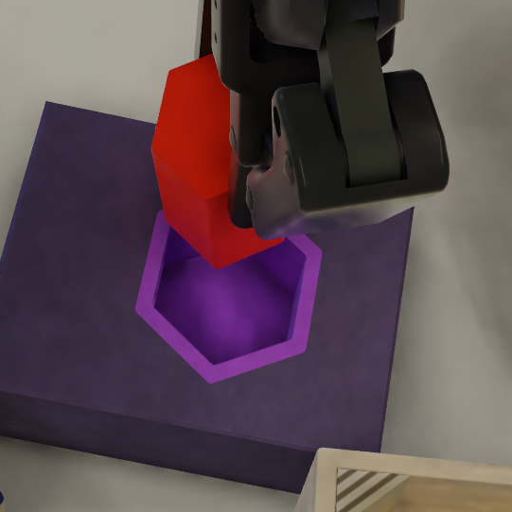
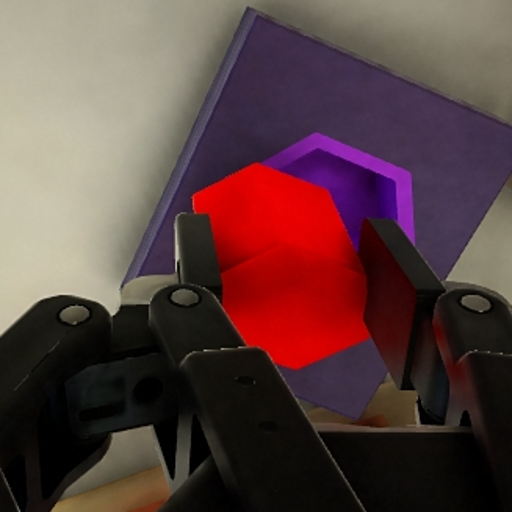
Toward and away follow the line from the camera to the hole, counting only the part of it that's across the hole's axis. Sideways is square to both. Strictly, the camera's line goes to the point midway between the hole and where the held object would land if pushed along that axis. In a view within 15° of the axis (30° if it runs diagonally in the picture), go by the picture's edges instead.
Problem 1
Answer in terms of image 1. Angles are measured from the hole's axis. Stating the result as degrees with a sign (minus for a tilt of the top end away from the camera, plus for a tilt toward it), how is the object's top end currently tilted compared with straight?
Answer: +6°
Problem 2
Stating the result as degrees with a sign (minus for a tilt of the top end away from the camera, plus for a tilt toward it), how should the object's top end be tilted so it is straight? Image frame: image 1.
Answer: -6°
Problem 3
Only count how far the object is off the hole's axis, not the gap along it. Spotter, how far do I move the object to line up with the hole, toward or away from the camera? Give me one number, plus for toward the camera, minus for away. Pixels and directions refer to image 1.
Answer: +18.1 mm
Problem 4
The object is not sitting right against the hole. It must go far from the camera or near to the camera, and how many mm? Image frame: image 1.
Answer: Near to the camera, by 18.1 mm.
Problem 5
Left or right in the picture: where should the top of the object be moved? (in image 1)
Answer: Right
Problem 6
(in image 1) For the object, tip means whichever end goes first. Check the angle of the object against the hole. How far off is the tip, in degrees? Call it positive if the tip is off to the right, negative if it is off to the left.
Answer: +8°
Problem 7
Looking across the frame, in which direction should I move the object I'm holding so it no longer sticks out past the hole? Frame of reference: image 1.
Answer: To the right.
